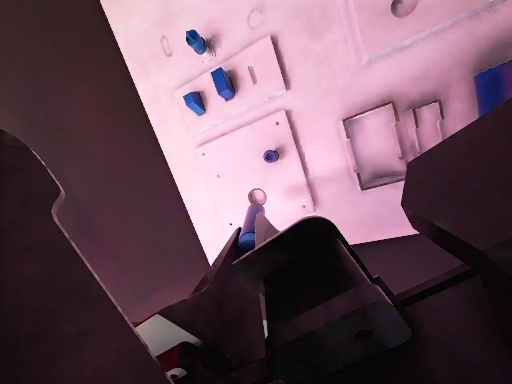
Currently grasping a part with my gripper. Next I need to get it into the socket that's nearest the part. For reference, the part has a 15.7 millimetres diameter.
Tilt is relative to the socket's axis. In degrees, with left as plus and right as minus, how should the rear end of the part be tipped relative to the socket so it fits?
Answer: +12°

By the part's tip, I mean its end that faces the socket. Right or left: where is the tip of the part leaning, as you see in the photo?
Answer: left

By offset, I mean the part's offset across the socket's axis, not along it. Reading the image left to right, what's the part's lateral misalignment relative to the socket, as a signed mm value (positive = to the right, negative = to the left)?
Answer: +11.1 mm

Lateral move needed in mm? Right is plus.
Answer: -11.1 mm

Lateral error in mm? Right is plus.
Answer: 11.1 mm

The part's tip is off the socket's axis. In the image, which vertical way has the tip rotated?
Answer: Up

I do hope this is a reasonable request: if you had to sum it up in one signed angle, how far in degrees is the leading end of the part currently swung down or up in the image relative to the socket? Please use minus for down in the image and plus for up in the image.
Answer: +3°

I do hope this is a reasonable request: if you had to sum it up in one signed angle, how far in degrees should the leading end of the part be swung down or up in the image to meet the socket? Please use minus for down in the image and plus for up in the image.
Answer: -3°
